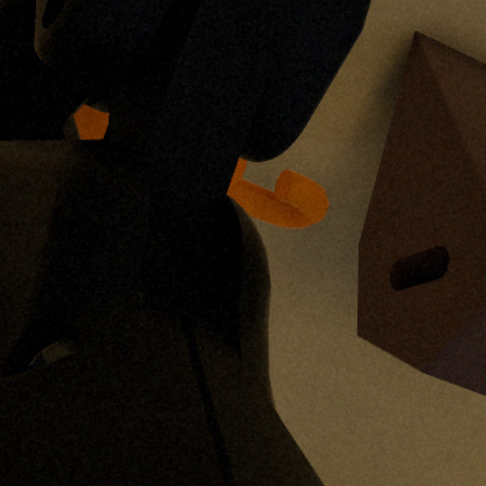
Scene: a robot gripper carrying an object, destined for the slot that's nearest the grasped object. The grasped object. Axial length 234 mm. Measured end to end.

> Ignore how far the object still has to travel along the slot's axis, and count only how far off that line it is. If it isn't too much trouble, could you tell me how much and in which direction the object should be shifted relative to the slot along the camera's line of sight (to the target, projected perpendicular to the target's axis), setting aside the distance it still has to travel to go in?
1.5 mm toward the camera
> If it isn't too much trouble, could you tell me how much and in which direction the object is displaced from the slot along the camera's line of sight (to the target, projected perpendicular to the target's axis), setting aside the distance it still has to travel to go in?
1.5 mm away from the camera
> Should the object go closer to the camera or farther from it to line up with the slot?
Closer
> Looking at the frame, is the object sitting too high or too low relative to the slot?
Too high
